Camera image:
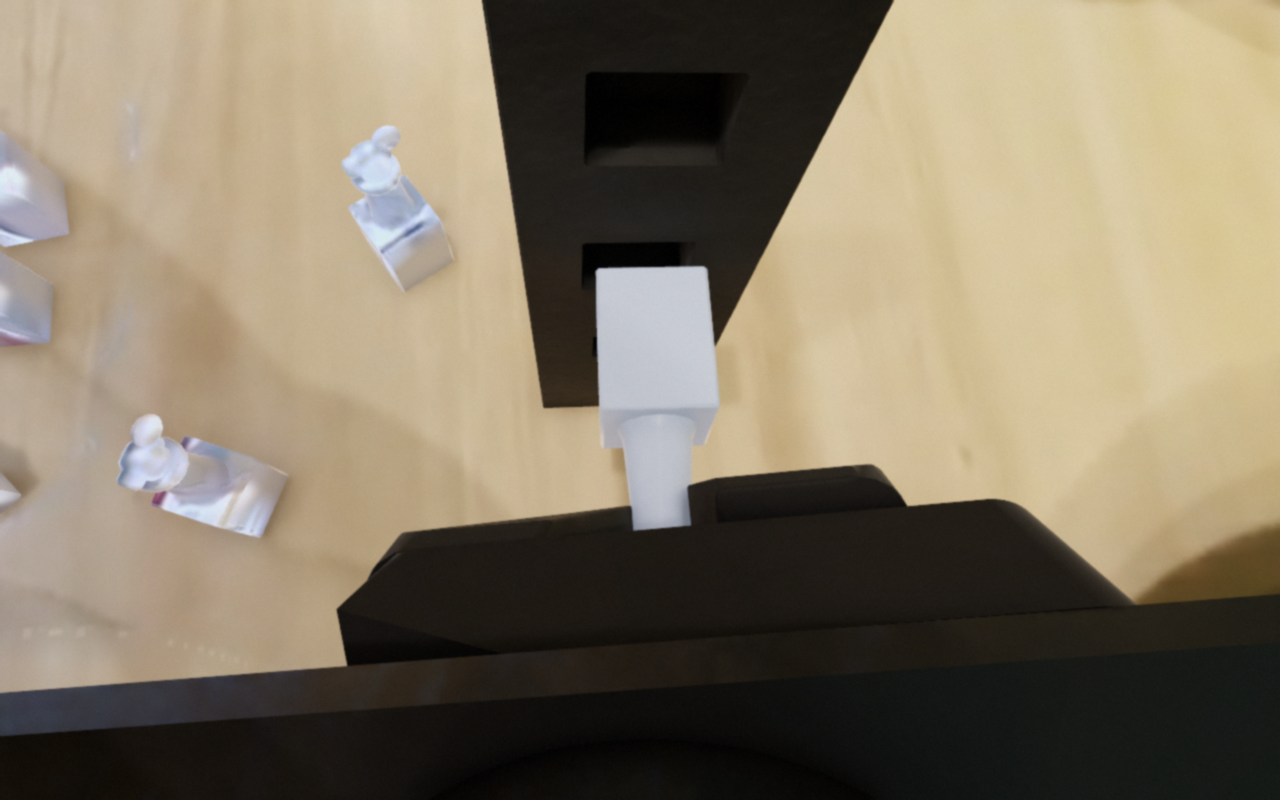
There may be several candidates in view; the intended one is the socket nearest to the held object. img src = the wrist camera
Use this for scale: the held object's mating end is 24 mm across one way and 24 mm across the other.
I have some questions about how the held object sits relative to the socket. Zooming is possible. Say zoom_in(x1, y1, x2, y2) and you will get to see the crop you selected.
zoom_in(450, 30, 980, 560)
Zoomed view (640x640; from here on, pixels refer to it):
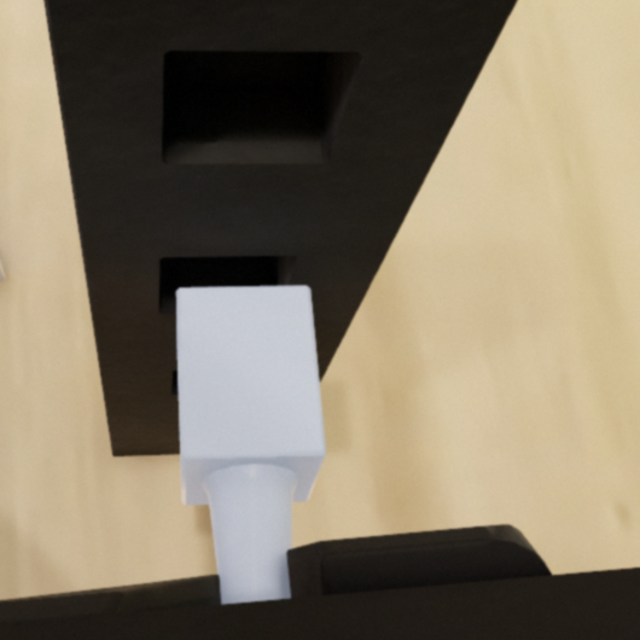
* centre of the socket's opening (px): [224, 286]
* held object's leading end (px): [240, 318]
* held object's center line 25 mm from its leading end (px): [247, 440]
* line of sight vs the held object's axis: 59.5°
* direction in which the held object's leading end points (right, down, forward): [-0.05, -0.92, 0.39]
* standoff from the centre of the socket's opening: 8 mm
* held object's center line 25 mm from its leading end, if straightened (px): [248, 446]
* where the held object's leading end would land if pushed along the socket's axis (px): [237, 281]
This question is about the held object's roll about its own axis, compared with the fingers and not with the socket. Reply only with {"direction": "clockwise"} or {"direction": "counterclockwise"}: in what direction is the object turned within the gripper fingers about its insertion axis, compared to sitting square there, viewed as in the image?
{"direction": "clockwise"}
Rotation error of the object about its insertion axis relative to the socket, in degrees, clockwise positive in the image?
-1.8
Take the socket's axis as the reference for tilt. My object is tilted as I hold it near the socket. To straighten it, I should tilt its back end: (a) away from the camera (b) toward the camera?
a
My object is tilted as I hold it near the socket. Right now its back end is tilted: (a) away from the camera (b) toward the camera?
b
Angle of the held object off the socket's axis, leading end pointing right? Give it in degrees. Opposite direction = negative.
+0.2
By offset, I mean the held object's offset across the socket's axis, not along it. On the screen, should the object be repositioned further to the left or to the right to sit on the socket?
It should be repositioned further to the left.
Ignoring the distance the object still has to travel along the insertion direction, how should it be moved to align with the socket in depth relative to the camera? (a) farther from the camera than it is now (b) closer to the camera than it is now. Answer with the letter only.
a
